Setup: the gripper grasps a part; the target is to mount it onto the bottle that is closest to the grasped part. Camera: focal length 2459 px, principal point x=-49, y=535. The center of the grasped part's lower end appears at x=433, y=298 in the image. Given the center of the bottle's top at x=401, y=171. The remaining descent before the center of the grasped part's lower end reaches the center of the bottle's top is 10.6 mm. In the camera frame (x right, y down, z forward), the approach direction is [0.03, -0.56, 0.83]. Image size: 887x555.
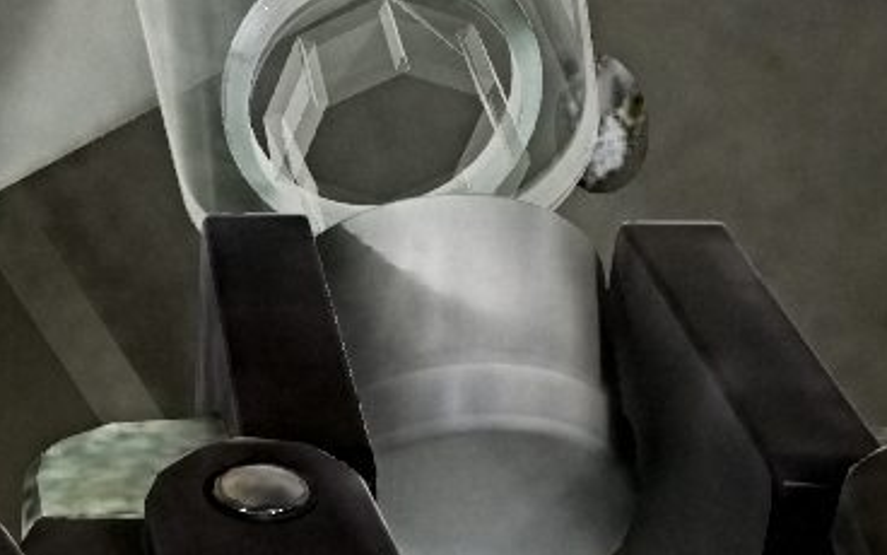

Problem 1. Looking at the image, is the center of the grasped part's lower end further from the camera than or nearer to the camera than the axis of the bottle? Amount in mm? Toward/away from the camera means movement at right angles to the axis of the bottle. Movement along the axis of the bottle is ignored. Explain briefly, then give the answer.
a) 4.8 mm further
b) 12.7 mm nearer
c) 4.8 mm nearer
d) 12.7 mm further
Leading end at x=433, y=298, bottle at x=401, y=171
Gap along the axis ≈ 10.6 mm
Pushed straight on, it lands at x=415, y=229
Its miss has a component of 58.5 px further from the camera
Scale that way ≈ 12.26 px/mm
Offset = 58.5 / 12.26 = 4.8 mm
Answer: a
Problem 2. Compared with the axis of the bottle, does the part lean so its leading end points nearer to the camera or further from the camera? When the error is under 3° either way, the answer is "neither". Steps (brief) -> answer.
Leading end at x=433, y=298
10 mm back along its center line: x=448, y=415
If it were straight, that would be at x=453, y=370
The difference has a component of 49.6 px further from the camera
At about 12.71 px/mm, that's 49.6 / 12.71 = 3.9 mm
Its back end leans asin(3.9 / 10) = 23° that way, so its leading end points nearer to the camera
Answer: Nearer
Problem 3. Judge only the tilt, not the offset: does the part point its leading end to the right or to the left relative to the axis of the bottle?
Right
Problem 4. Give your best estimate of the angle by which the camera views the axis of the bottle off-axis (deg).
27°
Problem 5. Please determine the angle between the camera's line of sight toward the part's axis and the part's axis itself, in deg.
53°
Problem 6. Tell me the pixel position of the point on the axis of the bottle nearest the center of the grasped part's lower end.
x=420, y=239
